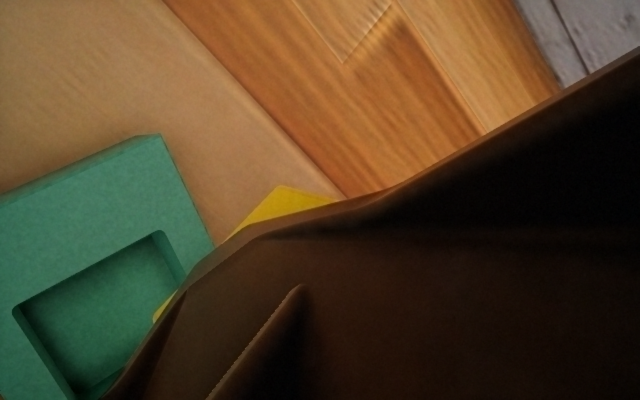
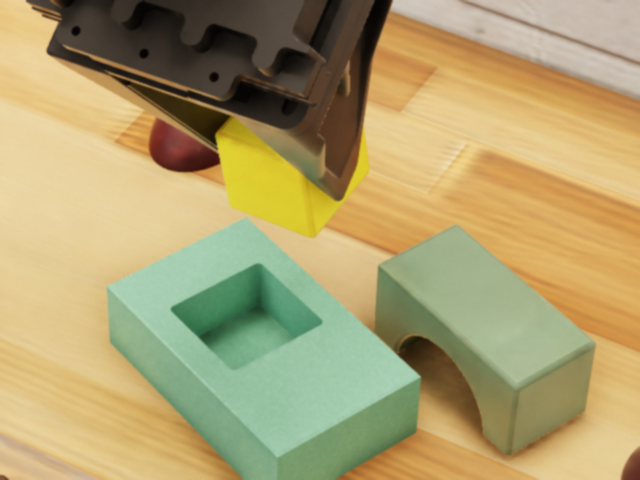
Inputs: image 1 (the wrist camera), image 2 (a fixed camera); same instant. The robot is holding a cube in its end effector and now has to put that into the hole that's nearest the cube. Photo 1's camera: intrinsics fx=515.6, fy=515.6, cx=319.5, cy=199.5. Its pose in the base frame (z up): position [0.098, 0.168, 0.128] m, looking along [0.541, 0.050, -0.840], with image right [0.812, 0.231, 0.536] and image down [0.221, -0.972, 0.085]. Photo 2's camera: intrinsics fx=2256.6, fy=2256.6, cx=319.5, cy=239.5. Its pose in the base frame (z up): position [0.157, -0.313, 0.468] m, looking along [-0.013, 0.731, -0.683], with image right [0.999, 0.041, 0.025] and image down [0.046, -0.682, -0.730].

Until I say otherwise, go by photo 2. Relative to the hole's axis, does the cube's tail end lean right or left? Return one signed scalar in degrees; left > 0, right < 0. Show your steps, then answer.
Leading end at (300, 190)
10 mm back along its center line: (295, 164)
If it were straight, that would be at (300, 162)
The difference has a component of 5.0 px left
At about 3.65 px/mm, that's 5.0 / 3.65 = 1.4 mm
Its tail end leans asin(1.4 / 10) = 8° that way, so its leading end points right
Answer: 8

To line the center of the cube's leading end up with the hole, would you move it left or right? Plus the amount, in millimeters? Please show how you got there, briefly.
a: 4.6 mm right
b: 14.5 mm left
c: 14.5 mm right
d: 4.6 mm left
Leading end at (300, 190), hole at (246, 315)
Gap along the axis ≈ 34.1 mm
Pushed straight in, it lands at (297, 278)
Its miss has a component of 50.8 px right
Scale that way ≈ 3.51 px/mm
Offset = 50.8 / 3.51 = 14.5 mm
Answer: b

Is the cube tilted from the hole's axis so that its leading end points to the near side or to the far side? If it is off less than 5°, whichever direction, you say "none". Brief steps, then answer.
If it were straight, the cube would be seen about 48° from end-on
It's seen about 45° from end-on
Its tail end leans 48 - 45 = 3° to the near side, so its leading end points to the far side
Answer: none

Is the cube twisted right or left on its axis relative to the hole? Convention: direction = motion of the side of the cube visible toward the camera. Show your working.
Across its leading end, its midline runs from (257, 174) to (343, 206)
Matched to the hole, that would run from (269, 164) to (331, 216)
So it's rolled about 19° right
Answer: right

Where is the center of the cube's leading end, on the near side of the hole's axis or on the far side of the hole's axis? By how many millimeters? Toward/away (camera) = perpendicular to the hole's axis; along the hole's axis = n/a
far side, 15.3 mm

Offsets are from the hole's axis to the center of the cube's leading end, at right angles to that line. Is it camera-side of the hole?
No.
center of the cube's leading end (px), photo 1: (273, 300)
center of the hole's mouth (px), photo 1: (125, 326)
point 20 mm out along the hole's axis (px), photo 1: (150, 359)
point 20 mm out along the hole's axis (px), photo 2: (246, 264)
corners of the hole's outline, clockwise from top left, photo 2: (168, 308), (259, 261), (324, 322), (232, 371)
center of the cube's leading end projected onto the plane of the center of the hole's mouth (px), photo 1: (204, 263)
